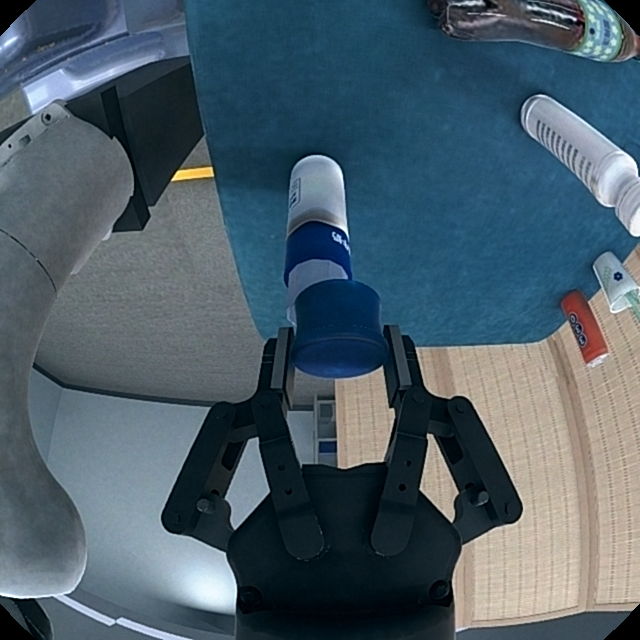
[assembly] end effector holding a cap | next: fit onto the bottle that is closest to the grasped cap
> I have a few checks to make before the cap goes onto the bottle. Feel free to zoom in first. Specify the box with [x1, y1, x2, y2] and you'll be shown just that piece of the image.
[280, 220, 470, 410]
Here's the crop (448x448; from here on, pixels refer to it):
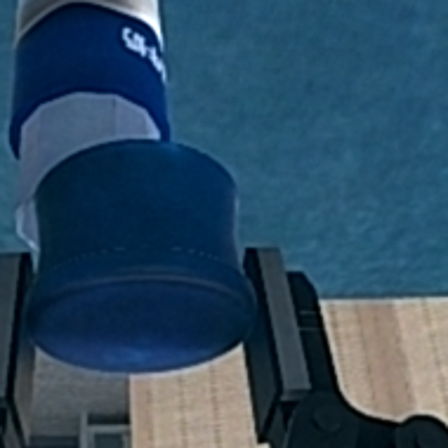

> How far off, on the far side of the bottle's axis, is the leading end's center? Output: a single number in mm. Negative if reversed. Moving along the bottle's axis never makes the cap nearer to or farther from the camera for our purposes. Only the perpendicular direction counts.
-20

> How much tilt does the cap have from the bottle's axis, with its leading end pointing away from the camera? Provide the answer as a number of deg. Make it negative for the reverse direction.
1

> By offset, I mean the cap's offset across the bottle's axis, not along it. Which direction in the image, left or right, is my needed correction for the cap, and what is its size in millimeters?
Left, 11 mm

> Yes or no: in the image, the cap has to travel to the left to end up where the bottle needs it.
Yes
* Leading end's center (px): [136, 205]
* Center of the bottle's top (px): [90, 224]
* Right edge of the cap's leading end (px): [237, 203]
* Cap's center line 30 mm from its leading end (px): [140, 323]
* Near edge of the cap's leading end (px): [136, 137]
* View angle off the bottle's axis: 56°
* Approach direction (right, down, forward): [-0.01, -0.84, 0.54]
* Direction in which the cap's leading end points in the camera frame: [0.00, -0.84, 0.55]
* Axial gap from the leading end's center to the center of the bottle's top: 9 mm
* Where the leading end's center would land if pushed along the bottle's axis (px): [134, 175]
